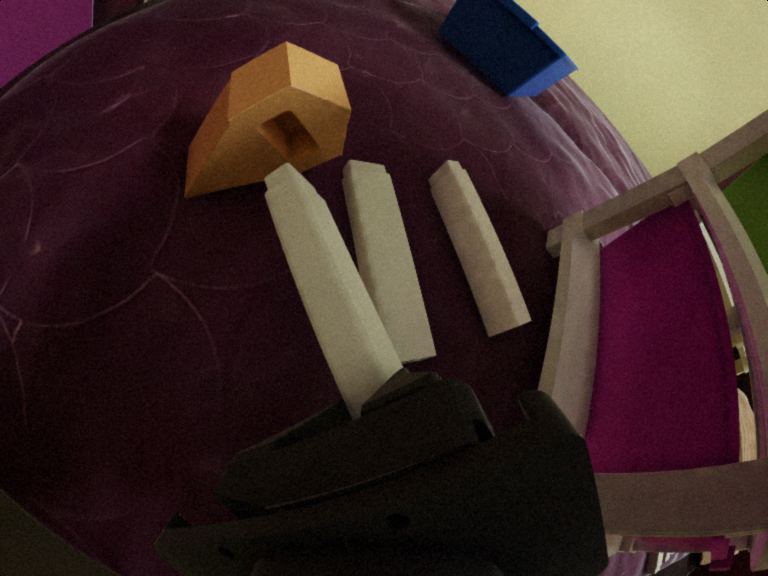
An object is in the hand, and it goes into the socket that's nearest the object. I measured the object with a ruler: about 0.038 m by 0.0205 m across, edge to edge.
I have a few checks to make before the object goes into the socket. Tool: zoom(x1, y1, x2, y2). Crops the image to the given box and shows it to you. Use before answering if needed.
zoom(40, 0, 480, 440)
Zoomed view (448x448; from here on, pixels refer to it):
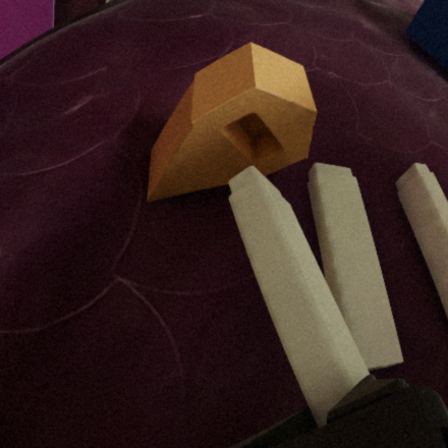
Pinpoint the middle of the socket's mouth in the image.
[254, 140]
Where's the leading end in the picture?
[255, 187]
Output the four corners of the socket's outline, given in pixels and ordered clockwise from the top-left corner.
[218, 129], [254, 110], [286, 151], [254, 166]
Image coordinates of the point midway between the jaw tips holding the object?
[353, 397]
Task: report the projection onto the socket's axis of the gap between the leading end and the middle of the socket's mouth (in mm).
25.4 mm
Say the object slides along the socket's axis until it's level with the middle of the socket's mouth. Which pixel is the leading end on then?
[251, 154]
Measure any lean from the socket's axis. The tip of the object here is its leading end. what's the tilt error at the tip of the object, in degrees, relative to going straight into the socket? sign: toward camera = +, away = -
-4°
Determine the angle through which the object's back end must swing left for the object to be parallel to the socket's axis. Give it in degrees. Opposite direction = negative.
10
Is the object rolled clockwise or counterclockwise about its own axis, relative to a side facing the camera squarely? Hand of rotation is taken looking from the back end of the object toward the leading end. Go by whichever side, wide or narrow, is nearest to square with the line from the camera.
Counterclockwise
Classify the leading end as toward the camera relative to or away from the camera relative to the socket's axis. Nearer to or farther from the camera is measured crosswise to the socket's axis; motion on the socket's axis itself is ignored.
Away
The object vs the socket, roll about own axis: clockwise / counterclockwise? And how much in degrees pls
0°
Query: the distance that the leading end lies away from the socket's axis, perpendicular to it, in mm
11.5 mm
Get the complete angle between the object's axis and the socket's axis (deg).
11°
